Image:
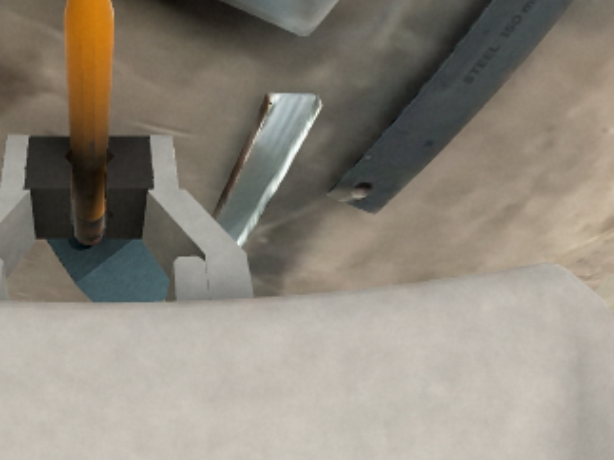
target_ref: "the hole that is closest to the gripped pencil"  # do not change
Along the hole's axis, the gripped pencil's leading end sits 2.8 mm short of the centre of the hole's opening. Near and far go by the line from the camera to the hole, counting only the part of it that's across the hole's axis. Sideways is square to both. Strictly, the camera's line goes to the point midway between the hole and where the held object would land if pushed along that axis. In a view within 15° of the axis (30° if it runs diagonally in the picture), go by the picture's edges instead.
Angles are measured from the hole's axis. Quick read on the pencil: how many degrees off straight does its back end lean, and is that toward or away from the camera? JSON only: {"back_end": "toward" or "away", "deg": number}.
{"back_end": "toward", "deg": 24}
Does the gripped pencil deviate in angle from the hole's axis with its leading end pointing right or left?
left
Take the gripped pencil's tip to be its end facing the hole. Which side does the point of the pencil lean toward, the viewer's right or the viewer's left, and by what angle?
The viewer's left, 14°
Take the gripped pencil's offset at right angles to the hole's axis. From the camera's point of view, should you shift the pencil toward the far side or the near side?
The far side
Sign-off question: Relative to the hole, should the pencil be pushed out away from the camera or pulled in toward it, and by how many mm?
Out away from the camera, 4 mm
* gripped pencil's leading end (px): (88, 234)
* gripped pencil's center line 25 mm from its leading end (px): (89, 197)
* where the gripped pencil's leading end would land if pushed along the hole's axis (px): (92, 239)
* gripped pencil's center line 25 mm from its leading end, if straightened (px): (49, 185)
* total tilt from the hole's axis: 27°
